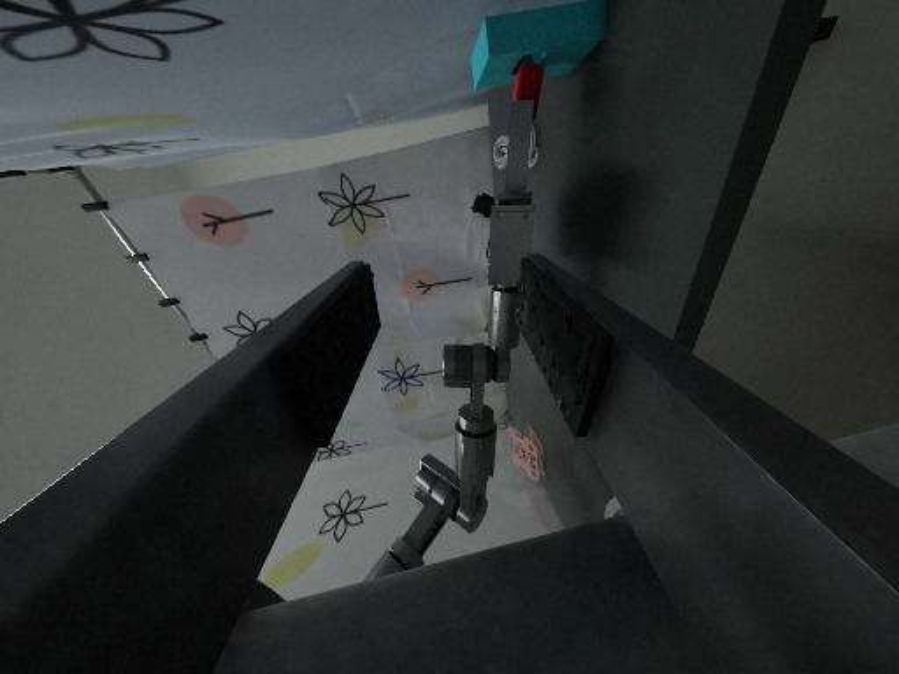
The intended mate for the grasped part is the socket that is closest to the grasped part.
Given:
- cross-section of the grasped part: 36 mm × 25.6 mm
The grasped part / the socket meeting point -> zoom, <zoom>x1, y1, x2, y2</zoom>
<zoom>430, 0, 610, 180</zoom>
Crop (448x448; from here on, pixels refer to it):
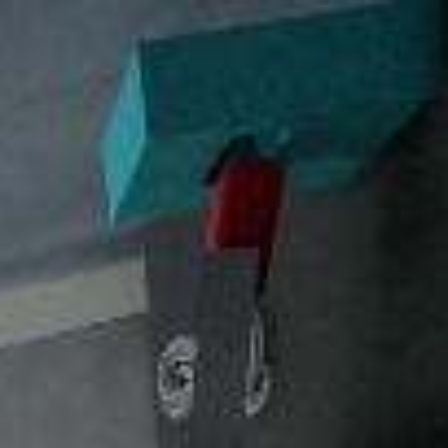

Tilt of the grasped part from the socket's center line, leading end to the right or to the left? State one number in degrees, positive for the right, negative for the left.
15

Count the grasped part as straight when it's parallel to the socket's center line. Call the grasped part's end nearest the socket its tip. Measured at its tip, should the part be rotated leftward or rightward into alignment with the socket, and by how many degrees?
Leftward, 15°

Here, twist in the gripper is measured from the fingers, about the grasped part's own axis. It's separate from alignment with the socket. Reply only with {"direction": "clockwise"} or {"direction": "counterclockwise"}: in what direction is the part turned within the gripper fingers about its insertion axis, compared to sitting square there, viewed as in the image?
{"direction": "clockwise"}

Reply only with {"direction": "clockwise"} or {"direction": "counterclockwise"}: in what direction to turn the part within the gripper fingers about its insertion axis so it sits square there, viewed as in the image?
{"direction": "counterclockwise"}

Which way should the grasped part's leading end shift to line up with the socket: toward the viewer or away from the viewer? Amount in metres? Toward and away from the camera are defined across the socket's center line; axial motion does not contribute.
Hard to tell from this view: somewhere between 0.0090 m toward and 0.0090 m away. A closer look or another angle would help.

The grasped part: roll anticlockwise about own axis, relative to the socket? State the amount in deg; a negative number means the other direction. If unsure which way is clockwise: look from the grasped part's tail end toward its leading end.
8

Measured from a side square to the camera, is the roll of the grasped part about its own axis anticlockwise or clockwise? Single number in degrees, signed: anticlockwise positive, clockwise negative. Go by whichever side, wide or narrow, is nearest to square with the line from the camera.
-10
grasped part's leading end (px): (249, 175)
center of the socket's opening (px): (244, 158)
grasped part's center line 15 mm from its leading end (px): (242, 218)
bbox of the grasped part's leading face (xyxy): [212, 152, 290, 195]
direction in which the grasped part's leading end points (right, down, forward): [0.08, -0.91, -0.41]
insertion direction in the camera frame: [-0.18, -0.92, -0.36]
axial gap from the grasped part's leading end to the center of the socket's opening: 0.0064 m
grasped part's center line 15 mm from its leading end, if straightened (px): (251, 217)
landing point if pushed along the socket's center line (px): (248, 156)
